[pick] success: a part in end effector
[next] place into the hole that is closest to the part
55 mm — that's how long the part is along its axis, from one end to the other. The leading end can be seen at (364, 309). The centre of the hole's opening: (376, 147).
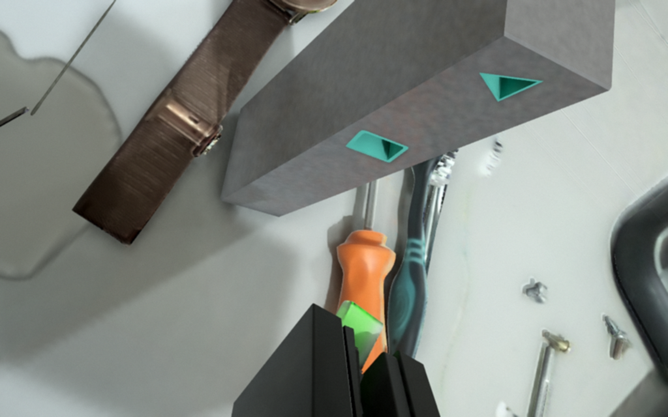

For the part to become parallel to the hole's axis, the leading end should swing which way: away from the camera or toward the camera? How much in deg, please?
2° toward
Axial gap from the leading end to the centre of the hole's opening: 36 mm
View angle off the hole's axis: 68°
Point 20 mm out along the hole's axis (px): (363, 232)
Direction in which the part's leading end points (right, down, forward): [0.48, -0.84, 0.26]
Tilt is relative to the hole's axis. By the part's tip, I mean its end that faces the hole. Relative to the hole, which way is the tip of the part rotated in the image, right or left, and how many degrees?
Right, 19 degrees
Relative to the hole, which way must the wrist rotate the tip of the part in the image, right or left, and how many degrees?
Left, 19 degrees
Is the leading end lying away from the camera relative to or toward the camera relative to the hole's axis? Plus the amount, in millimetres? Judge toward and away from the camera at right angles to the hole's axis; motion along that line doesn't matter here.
1 mm away
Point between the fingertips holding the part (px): (327, 387)
